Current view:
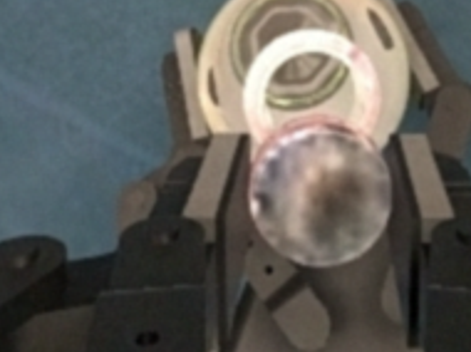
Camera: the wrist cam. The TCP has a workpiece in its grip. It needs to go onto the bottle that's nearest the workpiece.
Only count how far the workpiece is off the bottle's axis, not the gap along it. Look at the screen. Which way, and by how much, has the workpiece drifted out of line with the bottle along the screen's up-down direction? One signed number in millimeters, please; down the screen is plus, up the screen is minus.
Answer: +15.7 mm
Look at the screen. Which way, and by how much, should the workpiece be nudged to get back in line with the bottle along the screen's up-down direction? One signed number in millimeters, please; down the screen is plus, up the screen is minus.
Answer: -15.7 mm
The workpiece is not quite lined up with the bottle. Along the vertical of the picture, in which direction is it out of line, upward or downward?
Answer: Downward
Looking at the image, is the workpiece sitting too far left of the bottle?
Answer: No
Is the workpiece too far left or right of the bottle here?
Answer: right
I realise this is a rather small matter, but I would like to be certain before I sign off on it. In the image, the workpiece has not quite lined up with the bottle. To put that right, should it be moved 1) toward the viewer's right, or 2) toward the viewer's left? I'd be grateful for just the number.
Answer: 2
